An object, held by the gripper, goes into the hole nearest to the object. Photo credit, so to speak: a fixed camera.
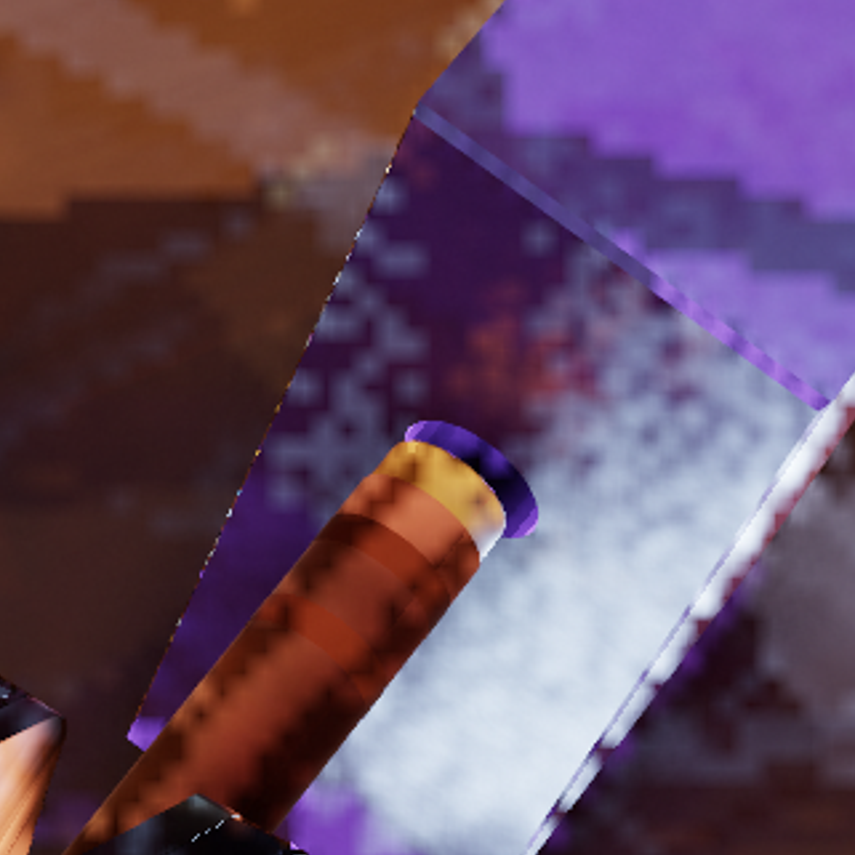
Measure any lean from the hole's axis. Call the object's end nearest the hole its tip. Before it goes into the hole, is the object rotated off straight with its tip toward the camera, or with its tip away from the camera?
It's rotated with its tip toward the camera.
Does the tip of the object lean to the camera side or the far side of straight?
It leans to the camera side, by 4°.
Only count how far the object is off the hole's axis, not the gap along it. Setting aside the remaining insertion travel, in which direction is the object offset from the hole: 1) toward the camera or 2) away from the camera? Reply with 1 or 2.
1
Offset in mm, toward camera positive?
1.9 mm
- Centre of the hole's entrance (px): (471, 479)
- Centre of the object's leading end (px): (450, 486)
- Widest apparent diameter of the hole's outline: 161 px
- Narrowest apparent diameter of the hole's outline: 78 px
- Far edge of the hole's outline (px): (446, 509)
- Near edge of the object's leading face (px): (469, 463)
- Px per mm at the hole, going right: 18.1
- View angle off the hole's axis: 61 degrees
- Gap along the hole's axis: 2.2 mm
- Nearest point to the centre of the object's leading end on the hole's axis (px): (449, 506)
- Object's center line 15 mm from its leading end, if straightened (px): (295, 677)
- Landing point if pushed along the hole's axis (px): (472, 459)
